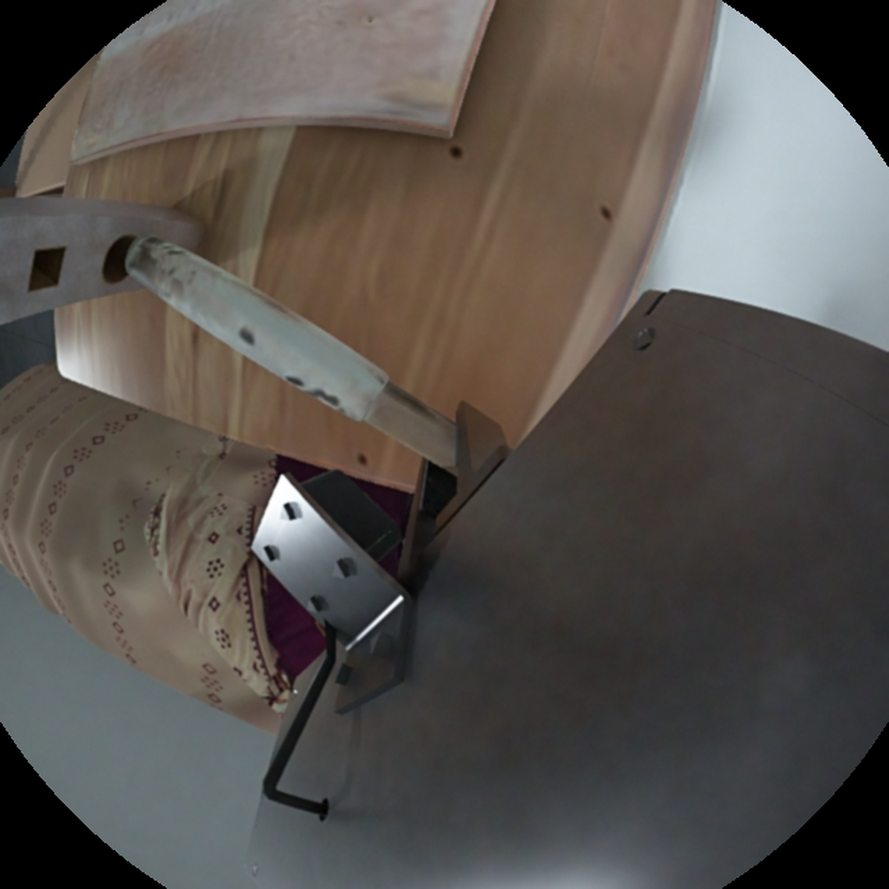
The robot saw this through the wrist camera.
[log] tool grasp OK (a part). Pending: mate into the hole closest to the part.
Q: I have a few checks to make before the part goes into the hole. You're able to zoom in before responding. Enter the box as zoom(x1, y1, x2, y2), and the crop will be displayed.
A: zoom(70, 140, 300, 370)
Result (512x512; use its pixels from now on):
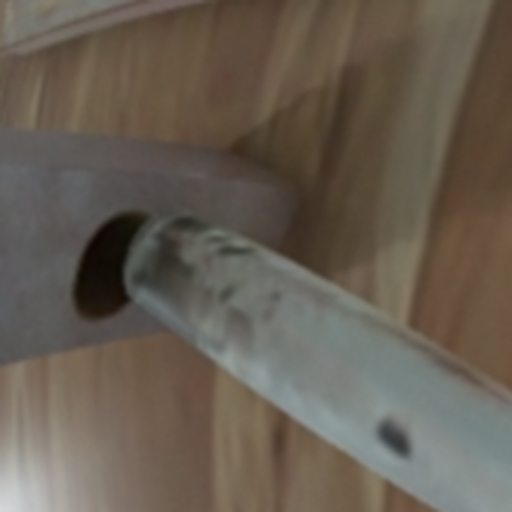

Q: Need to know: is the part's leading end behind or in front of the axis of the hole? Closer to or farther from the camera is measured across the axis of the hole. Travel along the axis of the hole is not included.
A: In front

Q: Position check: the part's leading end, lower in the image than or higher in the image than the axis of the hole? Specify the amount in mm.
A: Higher, 7.7 mm

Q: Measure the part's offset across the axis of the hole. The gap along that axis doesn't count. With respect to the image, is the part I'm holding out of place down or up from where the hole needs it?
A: up

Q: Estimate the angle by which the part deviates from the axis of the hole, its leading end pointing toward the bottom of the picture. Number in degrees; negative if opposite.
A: -2

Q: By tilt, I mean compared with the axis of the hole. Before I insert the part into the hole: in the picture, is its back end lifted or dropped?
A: Dropped
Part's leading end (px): (155, 250)
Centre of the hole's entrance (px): (114, 266)
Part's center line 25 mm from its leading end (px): (218, 289)
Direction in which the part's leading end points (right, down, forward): [-0.82, -0.51, -0.24]
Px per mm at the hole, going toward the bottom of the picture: 4.2
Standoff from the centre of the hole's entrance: 15.8 mm
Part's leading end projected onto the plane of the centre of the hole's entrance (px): (119, 230)
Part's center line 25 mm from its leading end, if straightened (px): (220, 287)
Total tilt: 2°
